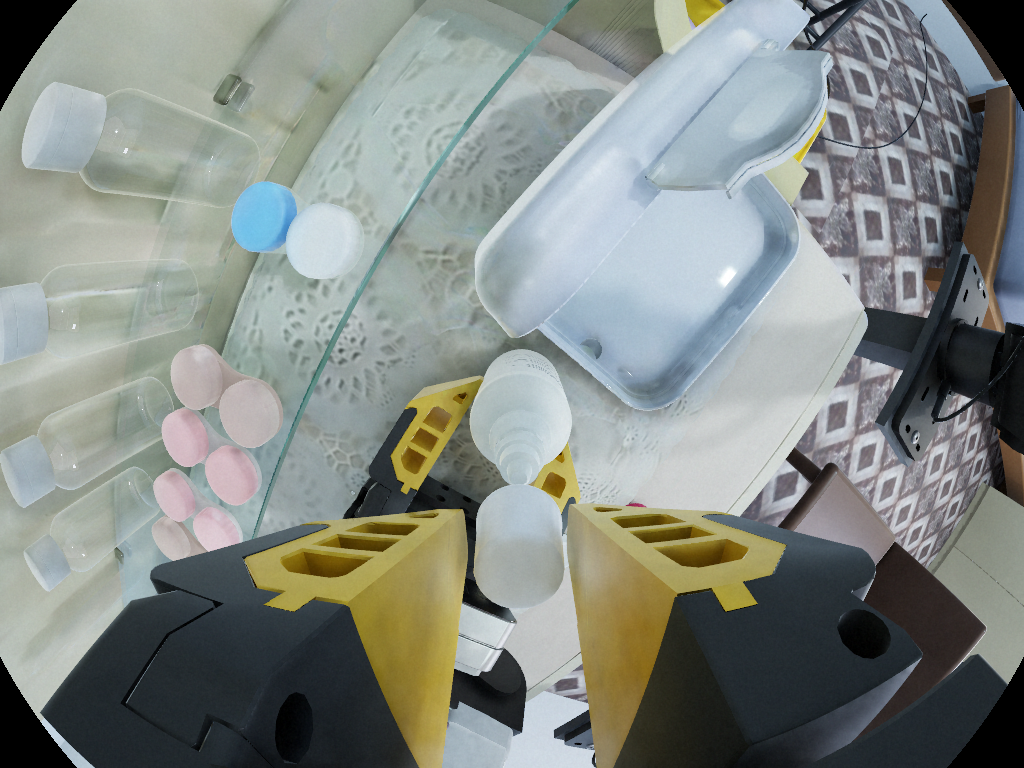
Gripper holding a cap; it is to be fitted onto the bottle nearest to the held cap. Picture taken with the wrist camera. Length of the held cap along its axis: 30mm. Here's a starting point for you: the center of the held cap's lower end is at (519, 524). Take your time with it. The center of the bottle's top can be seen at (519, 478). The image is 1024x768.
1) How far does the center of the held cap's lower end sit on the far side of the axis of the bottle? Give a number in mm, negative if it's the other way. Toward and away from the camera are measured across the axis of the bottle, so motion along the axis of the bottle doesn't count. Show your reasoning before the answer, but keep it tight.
Leading end at (519, 524), bottle at (519, 478)
Gap along the axis ≈ 14.3 mm
Pushed straight on, it lands at (519, 499)
Its miss has a component of 20.4 px away from the camera
Scale that way ≈ 2.72 px/mm
Offset = 20.4 / 2.72 = 7.5 mm
=> 7.5
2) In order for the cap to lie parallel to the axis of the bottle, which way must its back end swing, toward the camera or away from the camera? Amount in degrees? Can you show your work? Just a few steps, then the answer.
If it were straight, the cap would be seen about 35° from end-on
It's seen about 22° from end-on
Its back end leans 35 - 22 = 13° toward the camera, so its leading end points away from the camera
=> 13° away
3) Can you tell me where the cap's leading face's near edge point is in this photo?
(519, 483)
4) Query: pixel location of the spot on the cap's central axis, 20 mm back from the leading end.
(519, 554)
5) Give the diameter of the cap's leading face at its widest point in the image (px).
86
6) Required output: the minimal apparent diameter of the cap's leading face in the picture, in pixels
77
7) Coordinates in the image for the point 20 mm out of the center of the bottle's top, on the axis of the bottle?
(519, 513)
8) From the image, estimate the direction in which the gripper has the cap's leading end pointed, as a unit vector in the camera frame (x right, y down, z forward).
[0.02, -0.04, 1.00]
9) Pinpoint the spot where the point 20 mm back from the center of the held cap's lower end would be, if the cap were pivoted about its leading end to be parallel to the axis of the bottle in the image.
(518, 569)
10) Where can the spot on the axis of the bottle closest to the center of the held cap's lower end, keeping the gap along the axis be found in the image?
(519, 502)
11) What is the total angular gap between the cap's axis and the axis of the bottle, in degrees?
13
